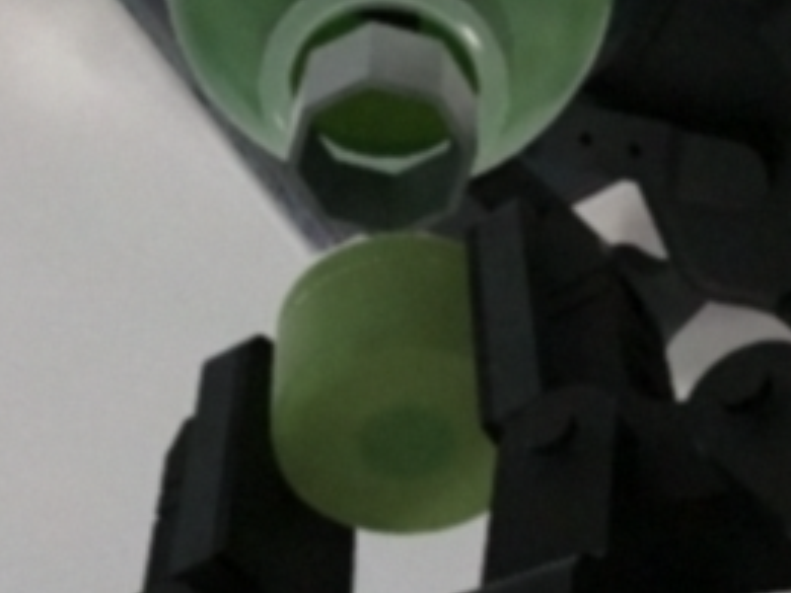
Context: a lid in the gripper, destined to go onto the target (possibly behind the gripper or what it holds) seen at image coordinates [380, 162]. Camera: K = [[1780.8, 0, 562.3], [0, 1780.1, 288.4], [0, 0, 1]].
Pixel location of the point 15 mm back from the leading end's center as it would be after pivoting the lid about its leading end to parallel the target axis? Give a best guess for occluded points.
[403, 422]

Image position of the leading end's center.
[405, 339]

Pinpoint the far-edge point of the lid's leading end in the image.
[400, 436]

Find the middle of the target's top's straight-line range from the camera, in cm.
22.2 cm

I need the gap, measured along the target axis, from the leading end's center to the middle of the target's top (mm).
27 mm

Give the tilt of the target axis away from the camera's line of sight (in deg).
31°

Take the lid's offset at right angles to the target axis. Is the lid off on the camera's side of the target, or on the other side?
the other side

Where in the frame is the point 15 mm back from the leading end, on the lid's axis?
[406, 424]

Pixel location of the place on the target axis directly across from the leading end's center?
[374, 287]

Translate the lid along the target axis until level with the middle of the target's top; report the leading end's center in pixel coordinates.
[409, 211]

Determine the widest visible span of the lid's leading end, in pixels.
257 px

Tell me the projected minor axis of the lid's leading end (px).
202 px

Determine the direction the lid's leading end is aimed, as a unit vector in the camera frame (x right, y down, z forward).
[-0.08, -0.59, 0.80]
